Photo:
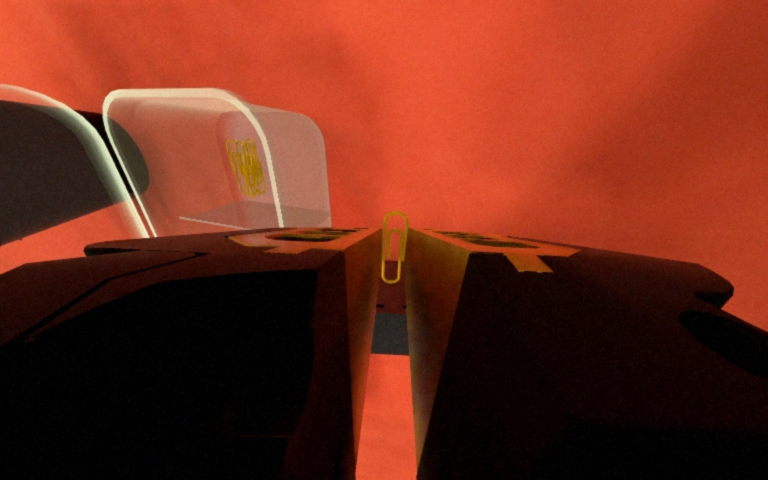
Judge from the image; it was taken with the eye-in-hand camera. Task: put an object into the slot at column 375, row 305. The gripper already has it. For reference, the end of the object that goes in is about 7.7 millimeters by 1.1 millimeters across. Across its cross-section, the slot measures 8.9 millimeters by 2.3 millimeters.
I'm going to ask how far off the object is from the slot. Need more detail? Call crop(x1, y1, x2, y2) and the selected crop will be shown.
crop(320, 190, 480, 350)
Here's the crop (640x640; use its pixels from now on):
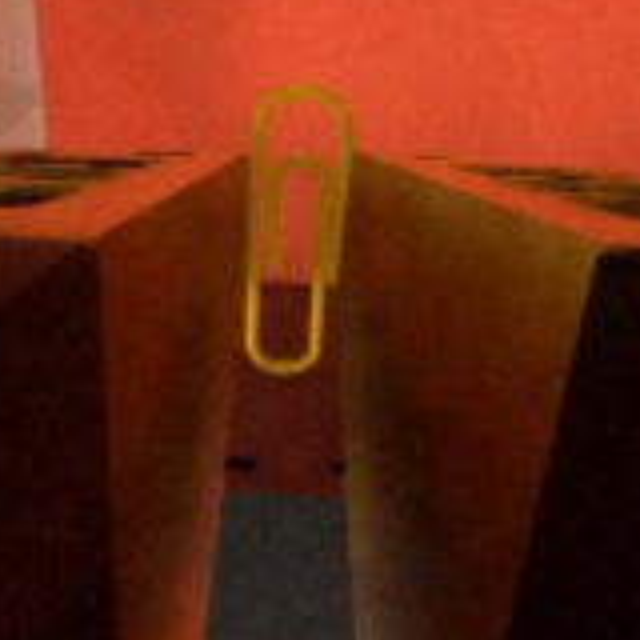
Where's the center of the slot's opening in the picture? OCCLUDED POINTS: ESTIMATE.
[221, 463]
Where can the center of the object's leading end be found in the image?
[281, 371]
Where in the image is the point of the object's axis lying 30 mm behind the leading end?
[293, 133]
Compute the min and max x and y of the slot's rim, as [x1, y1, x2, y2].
[185, 455, 257, 470]
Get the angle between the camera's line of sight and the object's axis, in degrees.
43°
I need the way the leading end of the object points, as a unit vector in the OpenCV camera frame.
[-0.02, 0.80, 0.60]
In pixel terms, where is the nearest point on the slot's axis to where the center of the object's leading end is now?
[220, 333]
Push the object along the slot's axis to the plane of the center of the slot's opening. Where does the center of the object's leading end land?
[278, 505]
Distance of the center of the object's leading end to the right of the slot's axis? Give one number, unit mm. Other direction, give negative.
6.8
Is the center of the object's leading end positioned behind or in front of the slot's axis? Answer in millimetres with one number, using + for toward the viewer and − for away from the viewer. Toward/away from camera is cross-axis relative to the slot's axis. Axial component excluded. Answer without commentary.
6.9
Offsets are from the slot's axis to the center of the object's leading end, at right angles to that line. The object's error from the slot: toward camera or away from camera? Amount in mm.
Toward camera, 6.9 mm.
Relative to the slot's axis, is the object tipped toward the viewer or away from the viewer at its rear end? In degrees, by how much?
toward, 10°
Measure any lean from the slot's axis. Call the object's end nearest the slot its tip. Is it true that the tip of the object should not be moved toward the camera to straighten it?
No
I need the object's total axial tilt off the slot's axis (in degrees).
10°
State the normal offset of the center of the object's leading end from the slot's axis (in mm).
9.7 mm
